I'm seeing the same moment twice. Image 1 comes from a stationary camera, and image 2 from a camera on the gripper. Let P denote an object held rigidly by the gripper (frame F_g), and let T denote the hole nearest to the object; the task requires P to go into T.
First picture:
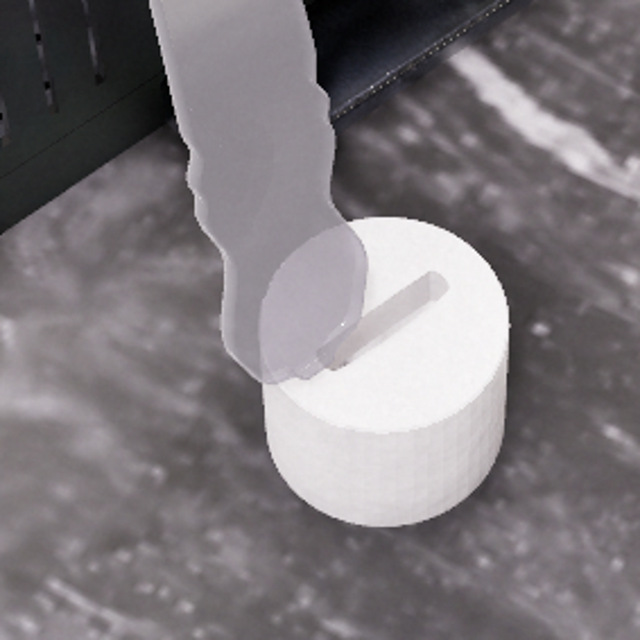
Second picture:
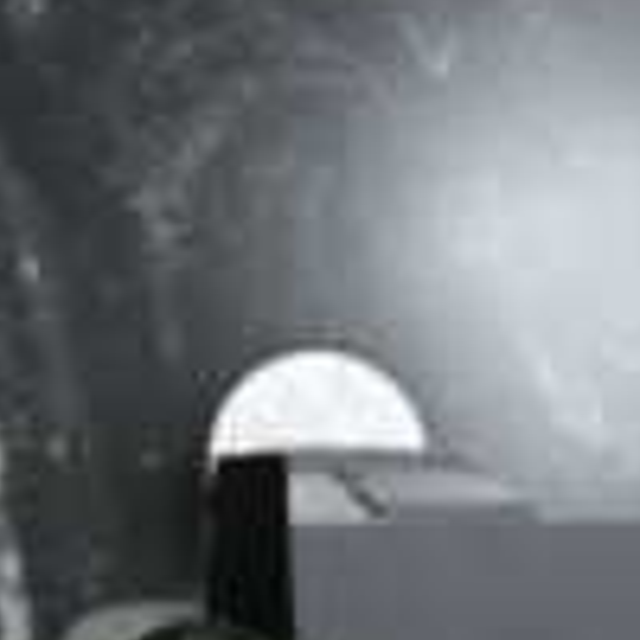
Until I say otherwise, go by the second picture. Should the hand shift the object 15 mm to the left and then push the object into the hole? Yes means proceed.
No. Swing the object's rear end 12° toward the top of the picture, pivoting on its lower end. Then make that move, and push it straight in.
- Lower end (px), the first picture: (315, 370)
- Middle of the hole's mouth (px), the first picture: (384, 321)
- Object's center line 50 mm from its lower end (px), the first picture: (266, 163)
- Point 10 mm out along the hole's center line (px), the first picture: (383, 290)
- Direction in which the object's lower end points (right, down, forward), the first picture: [0.06, 0.70, 0.71]
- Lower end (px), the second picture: (395, 456)
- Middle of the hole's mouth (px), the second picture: (318, 459)
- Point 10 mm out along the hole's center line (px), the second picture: (322, 453)
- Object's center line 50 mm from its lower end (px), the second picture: (429, 488)
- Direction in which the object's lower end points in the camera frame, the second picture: [0.01, -0.02, 1.00]
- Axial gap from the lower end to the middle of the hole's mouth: 1 mm
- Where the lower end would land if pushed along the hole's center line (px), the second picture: (395, 457)
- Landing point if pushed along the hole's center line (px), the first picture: (315, 373)

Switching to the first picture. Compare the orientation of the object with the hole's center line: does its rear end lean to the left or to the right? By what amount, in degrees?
Left, 7°

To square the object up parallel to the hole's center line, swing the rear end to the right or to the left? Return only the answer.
Right
